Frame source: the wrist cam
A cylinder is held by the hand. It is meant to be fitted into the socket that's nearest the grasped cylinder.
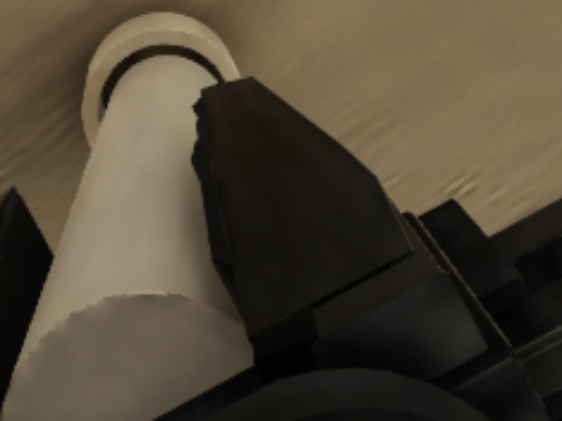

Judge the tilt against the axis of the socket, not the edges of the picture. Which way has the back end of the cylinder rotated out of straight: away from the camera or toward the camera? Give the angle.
Toward the camera, 7°
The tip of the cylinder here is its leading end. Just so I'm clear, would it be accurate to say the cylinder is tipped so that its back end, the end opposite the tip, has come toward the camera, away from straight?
Yes
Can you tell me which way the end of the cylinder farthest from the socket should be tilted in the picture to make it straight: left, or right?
Right
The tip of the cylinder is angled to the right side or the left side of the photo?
It is angled to the right side.
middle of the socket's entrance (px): (165, 111)
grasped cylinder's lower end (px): (168, 117)
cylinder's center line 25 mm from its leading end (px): (165, 160)
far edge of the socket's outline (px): (174, 177)
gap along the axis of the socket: 3.4 mm
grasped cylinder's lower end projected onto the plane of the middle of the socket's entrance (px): (167, 110)
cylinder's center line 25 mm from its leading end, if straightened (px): (176, 174)
